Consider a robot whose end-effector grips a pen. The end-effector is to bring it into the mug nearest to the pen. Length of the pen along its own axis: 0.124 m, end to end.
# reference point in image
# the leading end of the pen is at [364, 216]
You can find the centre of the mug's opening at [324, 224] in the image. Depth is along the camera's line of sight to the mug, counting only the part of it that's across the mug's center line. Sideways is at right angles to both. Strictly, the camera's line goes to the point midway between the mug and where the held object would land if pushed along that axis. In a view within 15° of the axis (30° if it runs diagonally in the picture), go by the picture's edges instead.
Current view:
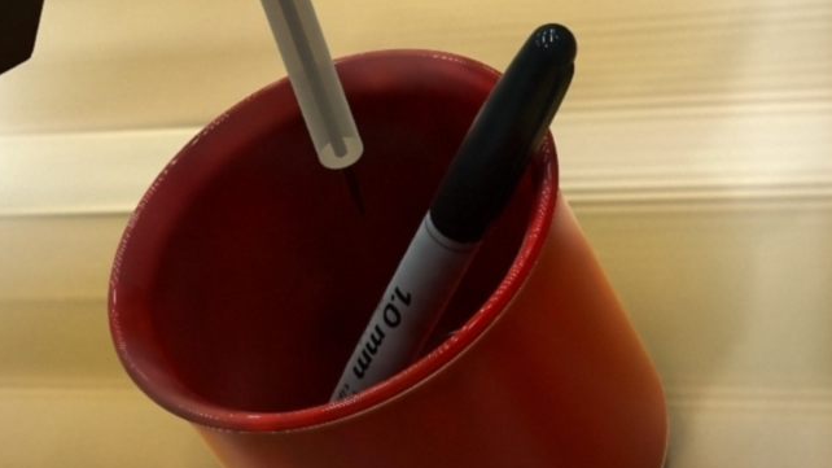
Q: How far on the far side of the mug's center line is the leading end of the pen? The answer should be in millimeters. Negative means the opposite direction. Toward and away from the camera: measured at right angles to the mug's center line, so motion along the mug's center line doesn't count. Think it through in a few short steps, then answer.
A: Lower end at [364, 216], mug at [324, 224]
Gap along the axis ≈ 1.8 mm
Pushed straight in, it lands at [368, 222]
Its miss has a component of 21.6 px nearer to the camera
Scale that way ≈ 3.7 px/mm
Offset = 21.6 / 3.7 = 5.8 mm
Answer: -5.8
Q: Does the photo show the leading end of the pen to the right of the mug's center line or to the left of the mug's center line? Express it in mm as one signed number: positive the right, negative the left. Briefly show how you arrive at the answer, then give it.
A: Lower end at [364, 216], mug at [324, 224]
Gap along the axis ≈ 1.8 mm
Pushed straight in, it lands at [368, 222]
Its miss has a component of 38.2 px to the right
Scale that way ≈ 5.5 px/mm
Offset = 38.2 / 5.5 = 6.9 mm
Answer: +6.9
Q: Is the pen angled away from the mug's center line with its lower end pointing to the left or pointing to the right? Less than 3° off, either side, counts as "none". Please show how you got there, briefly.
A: Lower end at [364, 216]
30 mm back along its center line: [320, 94]
If it were straight, that would be at [297, 107]
The difference has a component of 25.9 px to the right
At about 5.78 px/mm, that's 25.9 / 5.78 = 4.5 mm
Its top leans asin(4.5 / 30) = 9° that way, so its lower end points to the left
Answer: left
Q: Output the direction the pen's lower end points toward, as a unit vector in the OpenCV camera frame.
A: [0.25, 0.72, 0.64]
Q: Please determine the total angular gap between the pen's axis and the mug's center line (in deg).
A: 9
